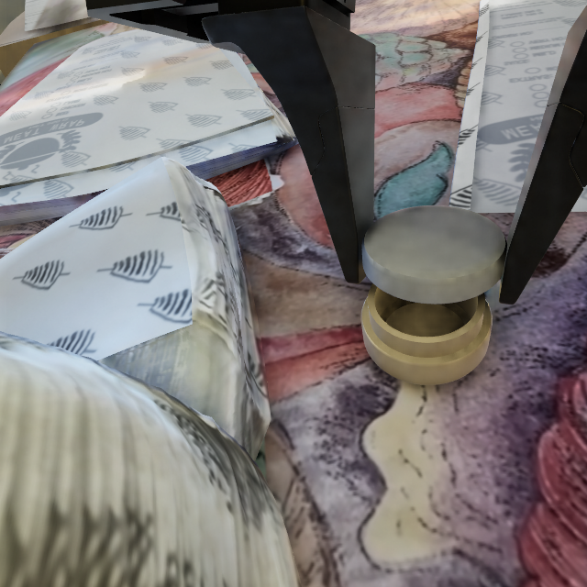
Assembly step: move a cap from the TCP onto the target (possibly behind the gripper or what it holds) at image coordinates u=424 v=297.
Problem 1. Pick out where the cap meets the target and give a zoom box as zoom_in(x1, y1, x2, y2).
zoom_in(360, 150, 580, 370)
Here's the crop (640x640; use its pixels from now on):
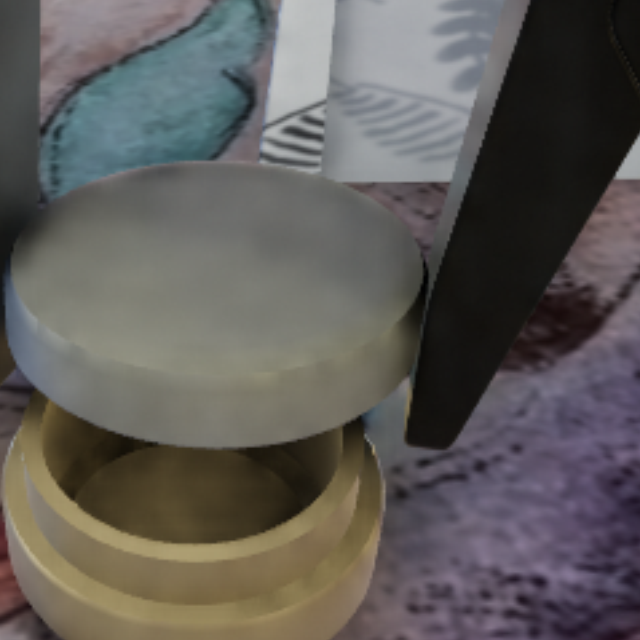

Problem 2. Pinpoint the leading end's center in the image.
(204, 324)

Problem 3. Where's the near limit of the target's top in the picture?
(183, 562)

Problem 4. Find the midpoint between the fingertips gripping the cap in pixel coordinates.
(211, 404)

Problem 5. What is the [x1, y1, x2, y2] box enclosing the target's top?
[20, 316, 365, 562]

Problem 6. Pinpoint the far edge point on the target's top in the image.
(191, 316)

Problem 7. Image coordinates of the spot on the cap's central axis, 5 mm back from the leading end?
(207, 282)

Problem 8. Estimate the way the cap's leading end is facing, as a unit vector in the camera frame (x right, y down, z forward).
[0.13, 0.78, 0.62]

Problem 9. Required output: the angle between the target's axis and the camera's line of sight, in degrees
43 degrees

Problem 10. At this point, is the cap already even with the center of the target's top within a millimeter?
no

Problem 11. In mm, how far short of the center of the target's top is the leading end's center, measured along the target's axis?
8.6 mm

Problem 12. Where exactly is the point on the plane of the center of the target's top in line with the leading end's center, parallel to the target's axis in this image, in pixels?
(203, 384)

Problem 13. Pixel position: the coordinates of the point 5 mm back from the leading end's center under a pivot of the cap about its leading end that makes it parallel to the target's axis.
(206, 287)

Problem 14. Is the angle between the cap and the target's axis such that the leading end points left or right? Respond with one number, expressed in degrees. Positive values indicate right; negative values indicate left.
-1

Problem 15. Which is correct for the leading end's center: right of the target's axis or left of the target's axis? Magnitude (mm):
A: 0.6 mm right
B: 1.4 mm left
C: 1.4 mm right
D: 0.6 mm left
C

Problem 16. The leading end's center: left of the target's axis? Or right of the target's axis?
right

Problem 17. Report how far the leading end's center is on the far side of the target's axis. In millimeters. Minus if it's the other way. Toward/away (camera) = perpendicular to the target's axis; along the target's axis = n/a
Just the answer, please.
6.5

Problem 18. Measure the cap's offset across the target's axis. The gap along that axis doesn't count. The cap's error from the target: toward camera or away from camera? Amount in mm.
Away from camera, 6.5 mm.

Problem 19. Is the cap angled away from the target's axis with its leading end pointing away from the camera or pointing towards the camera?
towards
